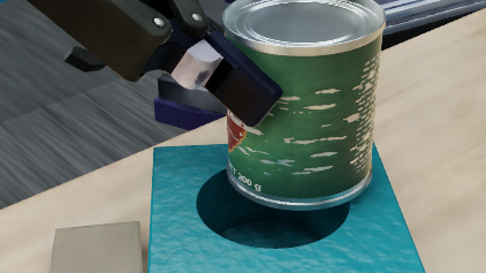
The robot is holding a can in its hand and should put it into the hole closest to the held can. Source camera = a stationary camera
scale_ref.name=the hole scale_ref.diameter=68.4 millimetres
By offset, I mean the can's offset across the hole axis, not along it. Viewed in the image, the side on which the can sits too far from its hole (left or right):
Right

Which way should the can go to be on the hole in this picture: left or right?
left

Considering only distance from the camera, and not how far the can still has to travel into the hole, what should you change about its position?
Move it closer to the camera

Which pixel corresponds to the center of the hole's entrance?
[272, 200]

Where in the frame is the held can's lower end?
[298, 170]

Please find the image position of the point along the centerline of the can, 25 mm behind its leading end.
[299, 122]

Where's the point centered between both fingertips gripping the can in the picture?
[315, 86]

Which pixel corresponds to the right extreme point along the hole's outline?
[349, 203]

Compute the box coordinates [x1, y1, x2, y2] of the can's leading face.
[227, 134, 372, 211]

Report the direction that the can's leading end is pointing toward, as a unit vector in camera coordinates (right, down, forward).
[0.05, 0.82, 0.57]

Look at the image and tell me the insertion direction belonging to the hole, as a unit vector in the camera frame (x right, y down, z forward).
[0.04, 0.81, 0.58]

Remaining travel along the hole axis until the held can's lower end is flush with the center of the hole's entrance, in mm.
2.1 mm

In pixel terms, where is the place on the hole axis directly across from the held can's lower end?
[272, 196]

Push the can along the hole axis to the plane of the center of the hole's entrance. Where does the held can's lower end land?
[298, 173]

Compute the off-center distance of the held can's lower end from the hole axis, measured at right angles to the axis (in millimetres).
25.4
